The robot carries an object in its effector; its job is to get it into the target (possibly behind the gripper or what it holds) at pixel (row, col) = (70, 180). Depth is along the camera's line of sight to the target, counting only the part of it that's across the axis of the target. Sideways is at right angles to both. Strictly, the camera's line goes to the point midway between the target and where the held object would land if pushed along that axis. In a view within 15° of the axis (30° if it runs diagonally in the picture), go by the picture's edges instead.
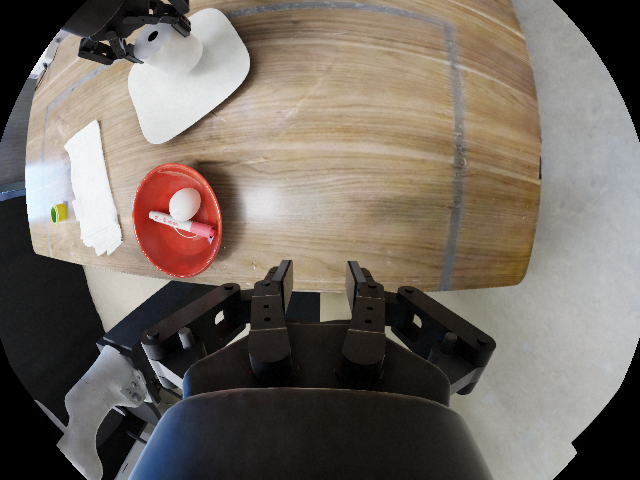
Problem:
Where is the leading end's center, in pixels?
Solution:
[183, 57]

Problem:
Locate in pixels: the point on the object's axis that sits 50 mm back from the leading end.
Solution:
[165, 44]

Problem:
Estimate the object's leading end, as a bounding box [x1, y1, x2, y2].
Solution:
[165, 38, 202, 77]

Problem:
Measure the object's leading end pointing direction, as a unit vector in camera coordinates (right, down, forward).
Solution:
[0.01, -0.29, 0.96]

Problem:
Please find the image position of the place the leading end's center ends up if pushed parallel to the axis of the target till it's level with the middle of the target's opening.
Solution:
[189, 61]

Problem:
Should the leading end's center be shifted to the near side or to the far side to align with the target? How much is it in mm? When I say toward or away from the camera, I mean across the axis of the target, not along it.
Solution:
Hard to tell from this view: probably between 0.0 mm and 11.0 mm to the far side. I'd look again from closer, or from another side.
